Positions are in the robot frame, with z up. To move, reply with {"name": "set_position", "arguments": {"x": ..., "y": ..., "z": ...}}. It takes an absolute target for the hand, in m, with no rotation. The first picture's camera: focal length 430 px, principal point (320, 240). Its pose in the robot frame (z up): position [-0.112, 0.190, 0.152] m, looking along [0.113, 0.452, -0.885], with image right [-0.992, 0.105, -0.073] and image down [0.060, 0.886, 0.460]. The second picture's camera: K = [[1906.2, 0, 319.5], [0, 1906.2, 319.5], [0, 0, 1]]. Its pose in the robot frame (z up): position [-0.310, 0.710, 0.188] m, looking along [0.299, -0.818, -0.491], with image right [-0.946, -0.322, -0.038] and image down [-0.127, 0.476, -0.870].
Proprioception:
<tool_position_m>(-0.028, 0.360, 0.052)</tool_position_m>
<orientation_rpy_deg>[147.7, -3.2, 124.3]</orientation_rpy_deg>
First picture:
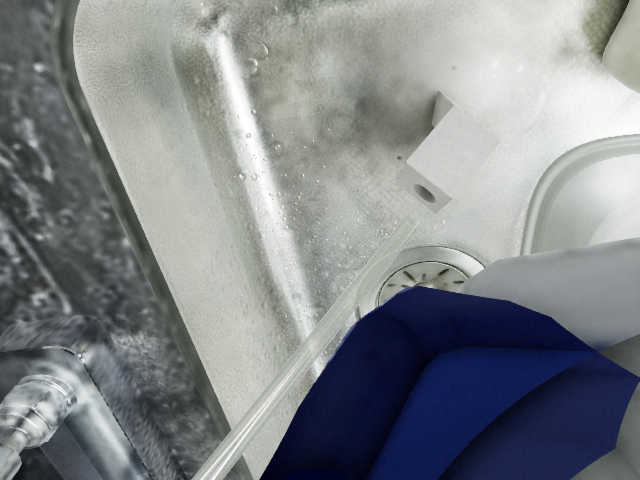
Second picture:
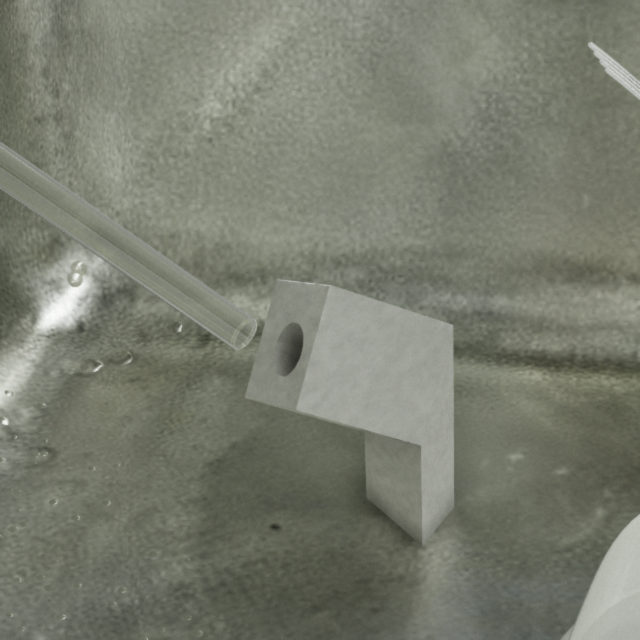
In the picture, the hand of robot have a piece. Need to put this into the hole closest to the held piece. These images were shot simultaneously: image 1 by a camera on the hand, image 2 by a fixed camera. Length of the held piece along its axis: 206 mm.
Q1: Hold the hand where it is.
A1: {"name": "set_position", "arguments": {"x": -0.028, "y": 0.360, "z": 0.052}}
